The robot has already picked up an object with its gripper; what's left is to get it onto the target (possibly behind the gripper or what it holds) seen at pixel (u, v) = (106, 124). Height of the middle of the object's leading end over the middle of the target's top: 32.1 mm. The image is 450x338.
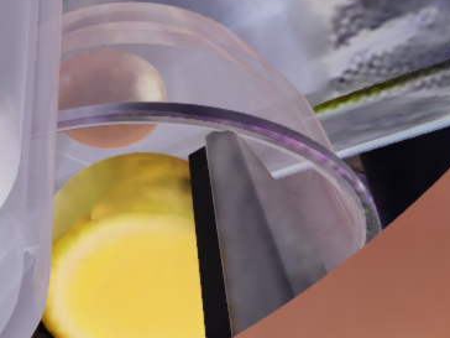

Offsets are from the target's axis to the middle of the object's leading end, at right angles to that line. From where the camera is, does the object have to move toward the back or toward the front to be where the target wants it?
back
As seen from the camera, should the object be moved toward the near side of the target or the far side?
far
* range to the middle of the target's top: 14.1 cm
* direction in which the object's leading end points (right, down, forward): [-0.01, -0.53, 0.85]
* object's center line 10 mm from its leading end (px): (141, 276)
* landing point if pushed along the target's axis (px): (133, 91)
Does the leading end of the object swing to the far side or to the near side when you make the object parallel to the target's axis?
near side
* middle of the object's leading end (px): (138, 232)
